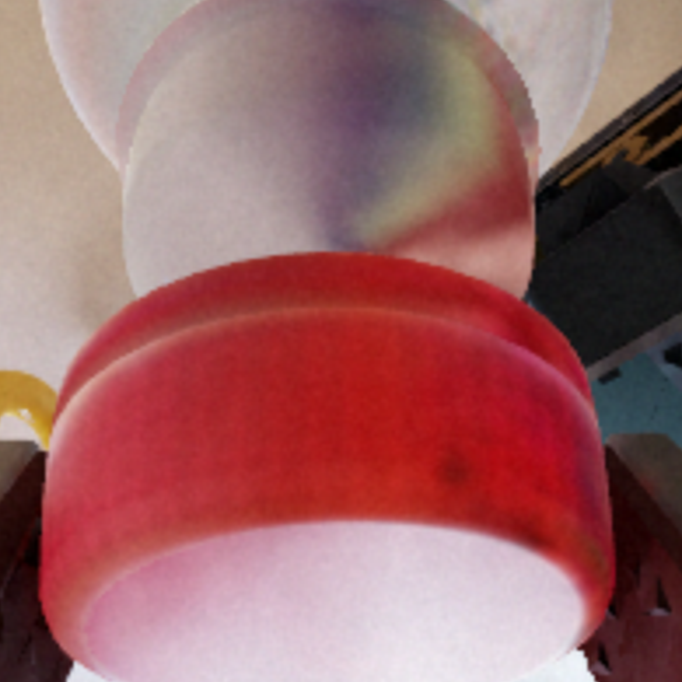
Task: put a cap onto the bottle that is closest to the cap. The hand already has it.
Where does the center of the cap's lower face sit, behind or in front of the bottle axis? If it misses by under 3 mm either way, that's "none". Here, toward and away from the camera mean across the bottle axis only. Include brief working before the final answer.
Leading end at [330, 438], bottle at [331, 274]
Gap along the axis ≈ 16.5 mm
Pushed straight on, it lands at [330, 287]
Its miss has a component of 12.3 px away from the viewer
Scale that way ≈ 8.04 px/mm
Offset = 12.3 / 8.04 = 1.5 mm
Answer: none
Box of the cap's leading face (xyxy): [59, 247, 588, 556]
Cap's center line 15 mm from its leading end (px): [335, 612]
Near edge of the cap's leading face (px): [330, 245]
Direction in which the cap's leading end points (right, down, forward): [-0.06, -0.84, 0.53]
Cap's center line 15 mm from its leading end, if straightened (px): [329, 612]
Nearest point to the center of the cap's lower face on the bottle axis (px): [331, 427]
